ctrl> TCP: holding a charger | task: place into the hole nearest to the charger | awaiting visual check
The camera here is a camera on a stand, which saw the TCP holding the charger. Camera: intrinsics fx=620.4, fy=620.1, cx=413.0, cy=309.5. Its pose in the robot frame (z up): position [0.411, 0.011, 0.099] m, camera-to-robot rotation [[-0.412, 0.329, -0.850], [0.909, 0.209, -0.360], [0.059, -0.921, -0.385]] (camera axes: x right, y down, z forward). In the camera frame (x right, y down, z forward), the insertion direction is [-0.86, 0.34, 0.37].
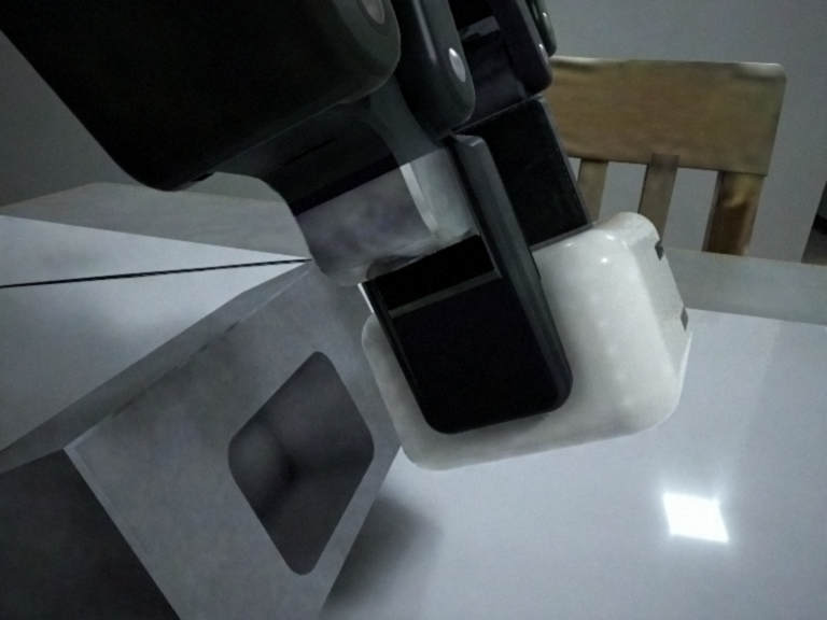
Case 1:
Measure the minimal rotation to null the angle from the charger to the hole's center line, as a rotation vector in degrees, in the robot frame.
[1, -4, 7]
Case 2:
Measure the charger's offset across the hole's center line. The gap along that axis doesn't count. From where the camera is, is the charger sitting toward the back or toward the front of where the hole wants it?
front
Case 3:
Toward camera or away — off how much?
3.0 mm toward the camera.
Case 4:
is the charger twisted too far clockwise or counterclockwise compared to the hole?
clockwise
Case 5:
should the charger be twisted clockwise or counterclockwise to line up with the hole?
counterclockwise
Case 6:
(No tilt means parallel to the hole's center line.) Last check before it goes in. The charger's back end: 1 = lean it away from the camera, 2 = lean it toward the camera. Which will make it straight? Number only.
1
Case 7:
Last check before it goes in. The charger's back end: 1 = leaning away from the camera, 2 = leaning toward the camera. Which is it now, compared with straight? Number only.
2
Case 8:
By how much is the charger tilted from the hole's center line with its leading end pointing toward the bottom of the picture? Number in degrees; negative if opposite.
-3
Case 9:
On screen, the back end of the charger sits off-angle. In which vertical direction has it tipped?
Down
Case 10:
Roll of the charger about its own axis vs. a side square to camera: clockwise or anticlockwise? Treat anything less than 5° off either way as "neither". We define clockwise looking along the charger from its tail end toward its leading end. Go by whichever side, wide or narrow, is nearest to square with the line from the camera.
anticlockwise
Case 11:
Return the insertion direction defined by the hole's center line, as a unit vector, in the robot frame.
[0.15, -0.85, -0.51]
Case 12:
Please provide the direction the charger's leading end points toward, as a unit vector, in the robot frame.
[0.02, -0.86, -0.50]
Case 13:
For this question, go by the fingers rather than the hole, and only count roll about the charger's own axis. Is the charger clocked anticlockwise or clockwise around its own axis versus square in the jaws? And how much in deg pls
10° clockwise
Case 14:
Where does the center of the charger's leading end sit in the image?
(426, 366)
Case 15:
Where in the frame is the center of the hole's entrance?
(313, 450)
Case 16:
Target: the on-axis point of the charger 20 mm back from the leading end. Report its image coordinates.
(520, 338)
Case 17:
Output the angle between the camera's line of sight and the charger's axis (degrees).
60
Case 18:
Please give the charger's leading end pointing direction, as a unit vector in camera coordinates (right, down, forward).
[-0.82, 0.29, 0.49]
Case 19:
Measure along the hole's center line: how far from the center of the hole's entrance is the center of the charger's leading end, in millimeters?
32.2 mm
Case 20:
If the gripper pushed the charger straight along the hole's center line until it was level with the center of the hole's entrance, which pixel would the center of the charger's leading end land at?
(293, 413)
